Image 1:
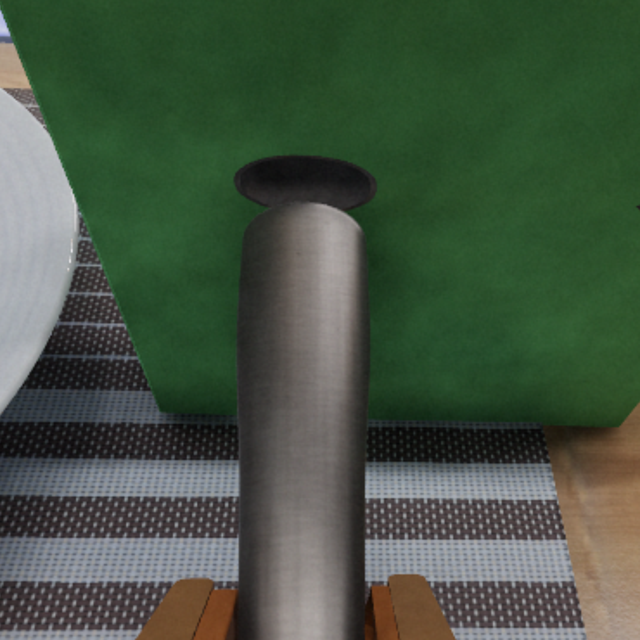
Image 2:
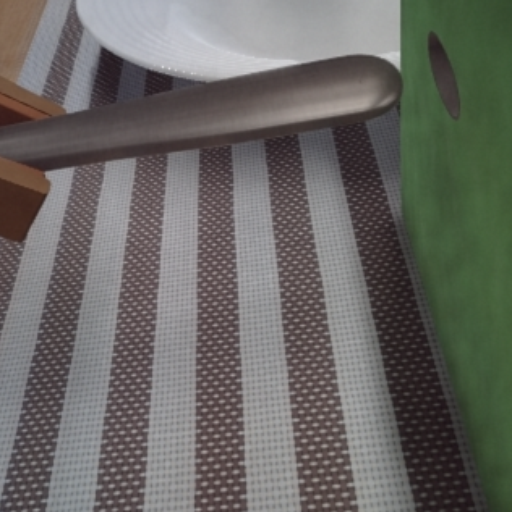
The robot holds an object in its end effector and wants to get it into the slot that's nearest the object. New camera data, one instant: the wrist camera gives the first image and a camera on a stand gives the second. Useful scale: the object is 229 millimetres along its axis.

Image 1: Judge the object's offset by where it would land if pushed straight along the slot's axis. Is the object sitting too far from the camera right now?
No
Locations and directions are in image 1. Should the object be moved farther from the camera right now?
Yes
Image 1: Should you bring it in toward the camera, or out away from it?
Out away from it
